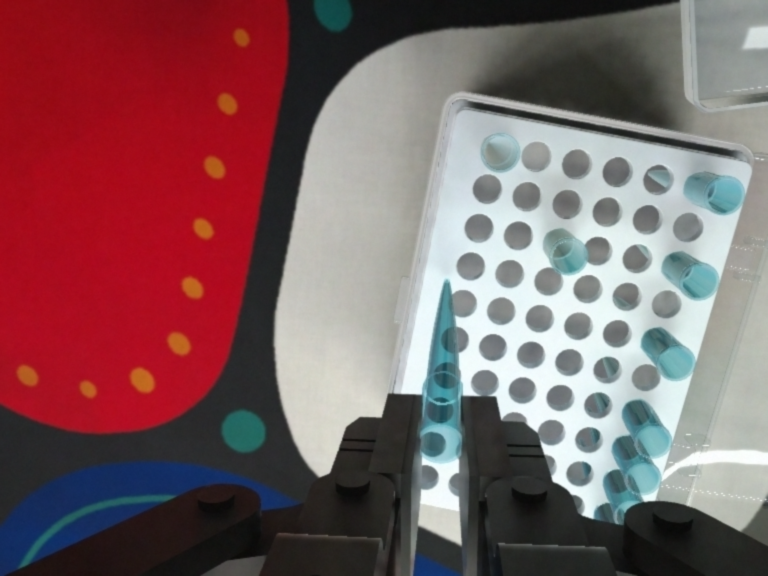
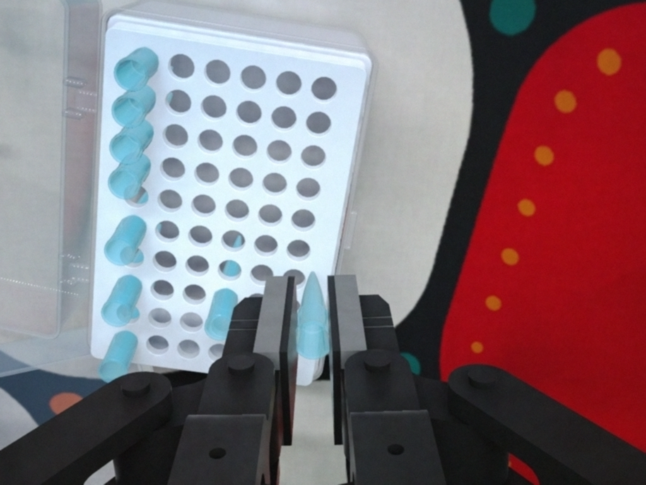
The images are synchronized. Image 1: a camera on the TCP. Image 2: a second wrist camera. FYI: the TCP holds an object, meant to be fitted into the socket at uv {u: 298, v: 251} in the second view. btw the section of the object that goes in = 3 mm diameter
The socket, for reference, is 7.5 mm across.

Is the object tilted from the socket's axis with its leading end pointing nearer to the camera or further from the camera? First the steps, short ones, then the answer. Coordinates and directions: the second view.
Leading end at (312, 273)
50 mm back along its center line: (312, 316)
If it were straight, that would be at (311, 354)
The difference has a component of 36.2 px nearer to the camera
At about 3.35 px/mm, that's 36.2 / 3.35 = 10.8 mm
Its tail end leans asin(10.8 / 50) = 12° that way, so its leading end points further from the camera
Answer: further
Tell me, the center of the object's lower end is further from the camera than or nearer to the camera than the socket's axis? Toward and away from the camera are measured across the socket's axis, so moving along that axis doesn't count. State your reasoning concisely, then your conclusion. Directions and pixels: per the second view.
The second view: leading end at (312, 273), socket at (298, 251)
The first view: leading end at (446, 280), socket at (462, 303)
Let g be the gap along the axis, d the offset away from the second view's camera, and s the offset to the right in the second view
s ≈ 4.9 mm
In the second view it looks 6.9 mm out along the axis: 0.4 g + 0.92 d - 0.02 s = 6.9
In the first view it looks -6.5 mm out along the axis: 0.25 g - 0.95 d - 0.17 s = -6.5
Solving: g = 2.4 mm, d = 6.6 mm
Answer: further
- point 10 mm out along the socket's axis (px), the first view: (463, 313)
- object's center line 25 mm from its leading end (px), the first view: (445, 325)
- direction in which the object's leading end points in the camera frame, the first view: [0.09, -0.44, 0.90]
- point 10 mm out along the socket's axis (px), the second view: (297, 263)
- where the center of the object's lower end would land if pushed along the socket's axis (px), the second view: (312, 270)
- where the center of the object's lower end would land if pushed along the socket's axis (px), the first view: (446, 278)
